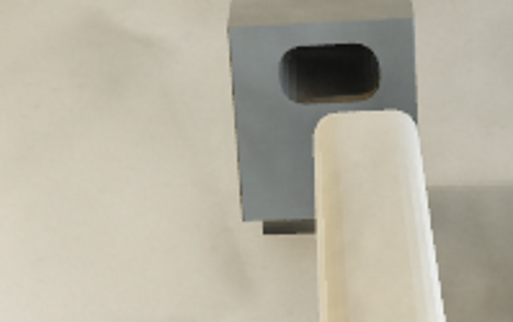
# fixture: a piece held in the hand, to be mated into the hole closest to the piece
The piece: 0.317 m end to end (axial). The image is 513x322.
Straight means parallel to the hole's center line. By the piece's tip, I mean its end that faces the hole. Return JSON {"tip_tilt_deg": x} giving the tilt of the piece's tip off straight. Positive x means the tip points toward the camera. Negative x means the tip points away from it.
{"tip_tilt_deg": 9}
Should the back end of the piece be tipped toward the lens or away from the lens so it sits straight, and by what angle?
Toward the lens, 9°
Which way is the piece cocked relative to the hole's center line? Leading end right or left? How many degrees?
Left, 1°
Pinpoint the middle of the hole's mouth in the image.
(329, 74)
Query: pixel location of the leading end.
(364, 127)
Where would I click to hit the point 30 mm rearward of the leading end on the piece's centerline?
(376, 244)
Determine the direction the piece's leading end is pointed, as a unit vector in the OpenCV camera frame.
[-0.01, -0.50, 0.86]
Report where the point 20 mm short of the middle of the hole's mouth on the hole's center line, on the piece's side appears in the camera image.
(330, 119)
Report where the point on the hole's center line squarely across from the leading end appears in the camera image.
(331, 129)
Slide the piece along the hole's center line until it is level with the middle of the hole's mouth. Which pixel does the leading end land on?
(359, 72)
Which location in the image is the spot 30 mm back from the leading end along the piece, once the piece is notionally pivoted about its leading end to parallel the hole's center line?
(371, 212)
